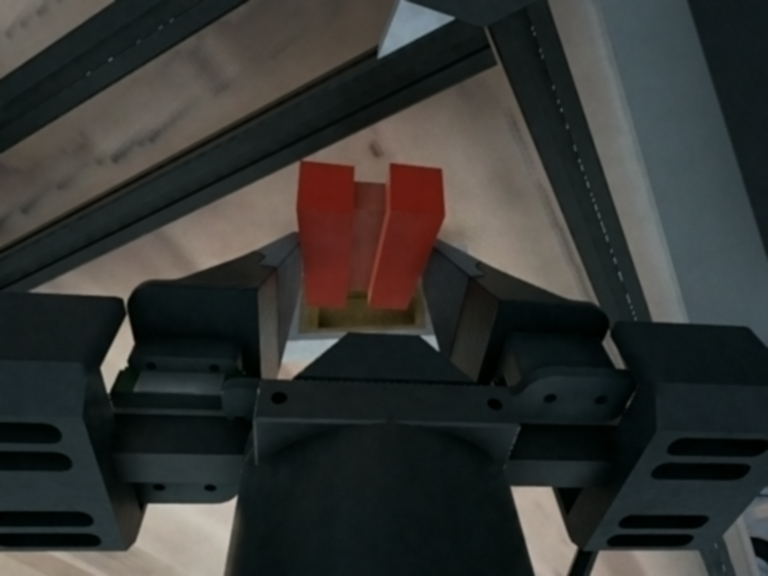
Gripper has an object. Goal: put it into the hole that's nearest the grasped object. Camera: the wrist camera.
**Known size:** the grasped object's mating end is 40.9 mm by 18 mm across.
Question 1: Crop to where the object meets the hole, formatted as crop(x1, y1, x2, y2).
crop(260, 120, 500, 360)
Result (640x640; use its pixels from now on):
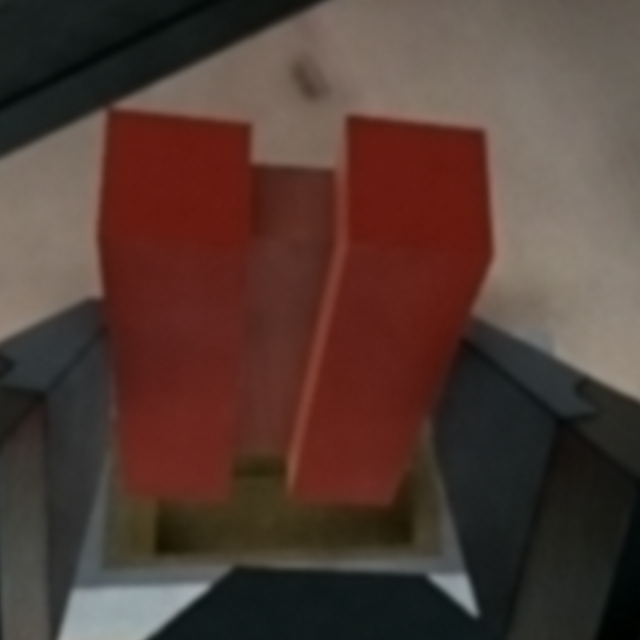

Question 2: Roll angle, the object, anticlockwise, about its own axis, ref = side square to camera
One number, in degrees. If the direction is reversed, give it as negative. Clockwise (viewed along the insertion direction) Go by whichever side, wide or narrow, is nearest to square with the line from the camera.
7

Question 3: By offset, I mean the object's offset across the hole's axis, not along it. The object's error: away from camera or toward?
Toward the camera.

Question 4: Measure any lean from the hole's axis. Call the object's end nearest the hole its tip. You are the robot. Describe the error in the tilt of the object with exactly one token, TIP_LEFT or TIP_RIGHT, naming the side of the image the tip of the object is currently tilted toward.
TIP_LEFT

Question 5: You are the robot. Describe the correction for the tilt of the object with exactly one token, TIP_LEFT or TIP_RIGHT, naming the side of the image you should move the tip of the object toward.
TIP_RIGHT

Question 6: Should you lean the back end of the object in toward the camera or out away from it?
away

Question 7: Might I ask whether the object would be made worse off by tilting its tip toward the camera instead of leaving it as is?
No

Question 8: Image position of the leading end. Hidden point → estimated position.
[258, 449]

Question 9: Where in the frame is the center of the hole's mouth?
[271, 486]

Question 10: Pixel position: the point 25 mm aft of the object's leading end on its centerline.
[271, 366]

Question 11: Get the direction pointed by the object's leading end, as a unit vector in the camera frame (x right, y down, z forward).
[-0.11, 0.46, 0.88]

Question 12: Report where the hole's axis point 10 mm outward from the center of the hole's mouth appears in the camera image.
[263, 458]

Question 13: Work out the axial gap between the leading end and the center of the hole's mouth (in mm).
17.2

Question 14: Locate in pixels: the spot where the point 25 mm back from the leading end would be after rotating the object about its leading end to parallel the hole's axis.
[235, 365]

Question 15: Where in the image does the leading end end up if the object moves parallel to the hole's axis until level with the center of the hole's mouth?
[272, 499]

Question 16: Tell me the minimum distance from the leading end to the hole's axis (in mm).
2.3
